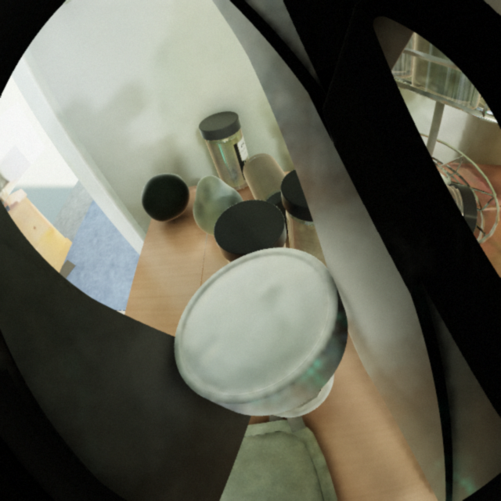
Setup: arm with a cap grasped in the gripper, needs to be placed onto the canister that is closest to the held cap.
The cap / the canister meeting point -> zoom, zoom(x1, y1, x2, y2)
zoom(110, 170, 370, 430)
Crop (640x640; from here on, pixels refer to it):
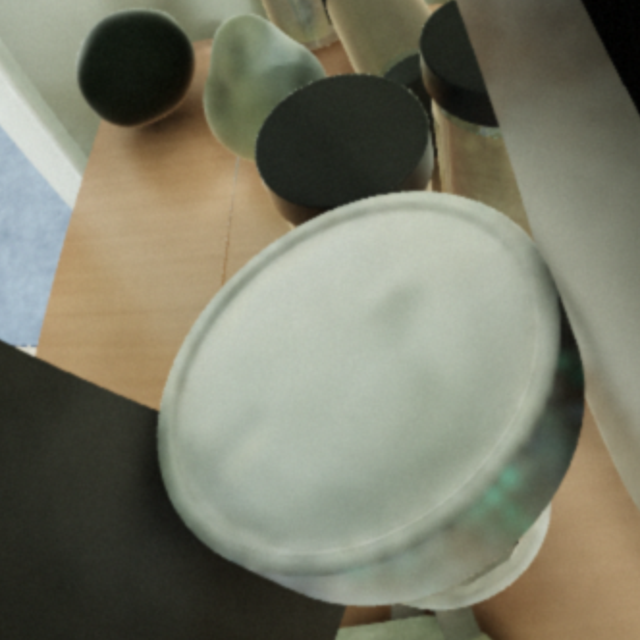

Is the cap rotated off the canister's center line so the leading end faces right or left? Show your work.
Leading end at (385, 412)
10 mm back along its center line: (341, 363)
If it were straight, that would be at (370, 381)
The difference has a component of 30.6 px left
At about 10.8 px/mm, that's 30.6 / 10.8 = 2.8 mm
Its top leans asin(2.8 / 10) = 16° that way, so its leading end points right
Answer: Right

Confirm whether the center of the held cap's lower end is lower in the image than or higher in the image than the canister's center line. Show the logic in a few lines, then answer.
Leading end at (385, 412), canister at (437, 493)
Gap along the axis ≈ 42.6 mm
Pushed straight on, it lands at (419, 481)
Its miss has a component of 13.2 px up in the image
Scale that way ≈ 5.77 px/mm
Offset = 13.2 / 5.77 = 2.3 mm
Answer: Higher

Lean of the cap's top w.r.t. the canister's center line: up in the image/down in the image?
Up

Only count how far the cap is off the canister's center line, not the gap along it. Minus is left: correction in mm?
2.8 mm

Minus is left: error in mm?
-2.8 mm
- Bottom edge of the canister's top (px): (441, 597)
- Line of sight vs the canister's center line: 9 degrees
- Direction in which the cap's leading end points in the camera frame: [0.46, 0.69, 0.56]
